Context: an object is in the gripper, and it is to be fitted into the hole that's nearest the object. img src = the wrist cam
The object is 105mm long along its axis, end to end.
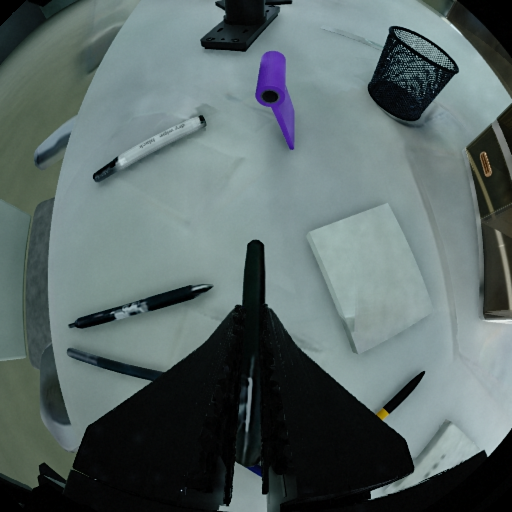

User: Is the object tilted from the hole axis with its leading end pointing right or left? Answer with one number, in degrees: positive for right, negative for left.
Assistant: -3
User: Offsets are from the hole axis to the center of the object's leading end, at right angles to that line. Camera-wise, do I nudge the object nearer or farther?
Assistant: farther
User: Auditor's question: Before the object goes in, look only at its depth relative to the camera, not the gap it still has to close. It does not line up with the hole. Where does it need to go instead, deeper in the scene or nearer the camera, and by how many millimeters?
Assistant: Deeper in the scene, 3.2 mm
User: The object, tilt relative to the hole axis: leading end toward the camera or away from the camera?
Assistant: Away
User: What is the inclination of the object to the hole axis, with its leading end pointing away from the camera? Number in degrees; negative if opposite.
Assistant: 9
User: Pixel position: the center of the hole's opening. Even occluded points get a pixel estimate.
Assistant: (270, 96)
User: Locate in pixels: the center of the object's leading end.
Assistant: (255, 241)
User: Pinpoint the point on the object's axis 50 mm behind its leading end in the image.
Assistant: (252, 348)
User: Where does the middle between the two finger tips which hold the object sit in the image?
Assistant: (252, 317)
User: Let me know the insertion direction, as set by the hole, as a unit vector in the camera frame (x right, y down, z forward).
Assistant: [0.09, -0.97, 0.22]
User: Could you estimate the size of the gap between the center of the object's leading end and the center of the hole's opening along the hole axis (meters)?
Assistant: 0.1083 m
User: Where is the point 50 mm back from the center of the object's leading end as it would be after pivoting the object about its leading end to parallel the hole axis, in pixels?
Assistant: (246, 346)
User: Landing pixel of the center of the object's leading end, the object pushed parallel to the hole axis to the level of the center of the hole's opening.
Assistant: (269, 93)
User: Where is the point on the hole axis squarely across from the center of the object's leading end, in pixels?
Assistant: (256, 243)
